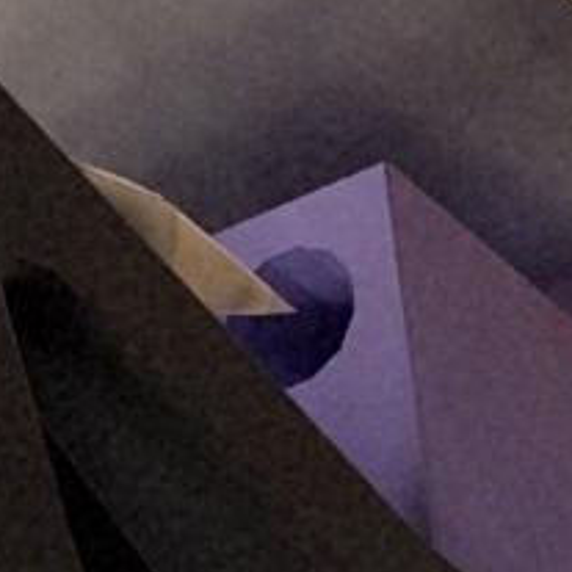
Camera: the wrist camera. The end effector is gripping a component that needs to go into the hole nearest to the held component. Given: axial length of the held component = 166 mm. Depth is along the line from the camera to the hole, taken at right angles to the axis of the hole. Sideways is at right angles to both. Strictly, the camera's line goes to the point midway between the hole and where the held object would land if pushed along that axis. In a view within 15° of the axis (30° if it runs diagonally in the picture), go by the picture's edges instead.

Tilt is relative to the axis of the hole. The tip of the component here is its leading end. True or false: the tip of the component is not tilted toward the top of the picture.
False

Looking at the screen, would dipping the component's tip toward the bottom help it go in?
Yes

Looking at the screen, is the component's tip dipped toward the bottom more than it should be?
No

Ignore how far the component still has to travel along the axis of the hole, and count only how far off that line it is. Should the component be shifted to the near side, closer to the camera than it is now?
No

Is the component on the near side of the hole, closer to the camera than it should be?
Yes
